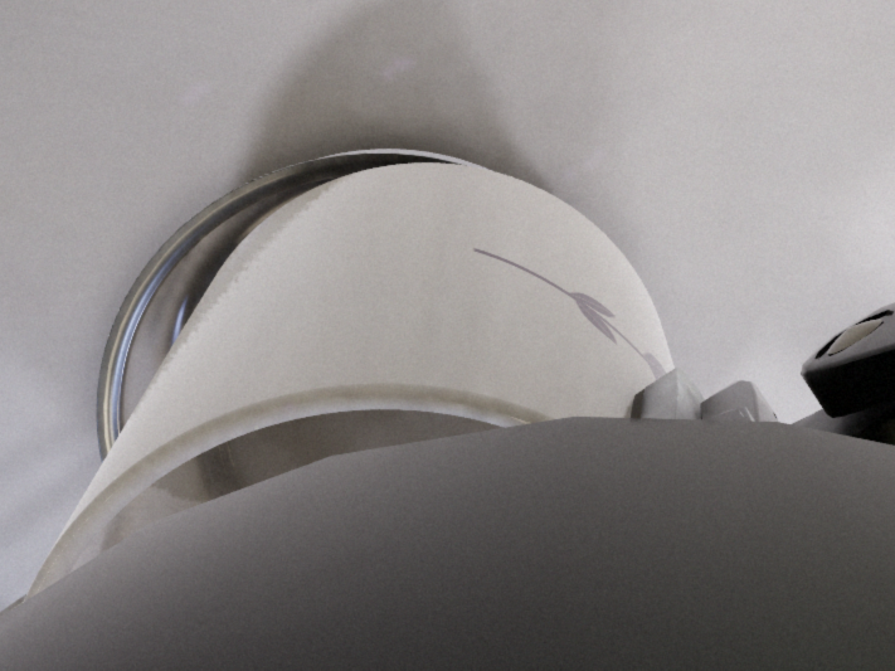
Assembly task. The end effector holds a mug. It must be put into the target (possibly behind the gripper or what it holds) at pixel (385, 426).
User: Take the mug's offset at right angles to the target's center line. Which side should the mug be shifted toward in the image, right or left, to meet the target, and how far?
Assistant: Left, 6.9 mm
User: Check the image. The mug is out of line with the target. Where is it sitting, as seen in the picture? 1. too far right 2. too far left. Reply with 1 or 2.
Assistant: 1
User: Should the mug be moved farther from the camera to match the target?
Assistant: Yes
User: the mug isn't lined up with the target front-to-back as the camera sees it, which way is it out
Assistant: forward, toward the camera
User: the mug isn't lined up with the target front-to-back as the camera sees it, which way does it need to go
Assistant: back, away from the camera
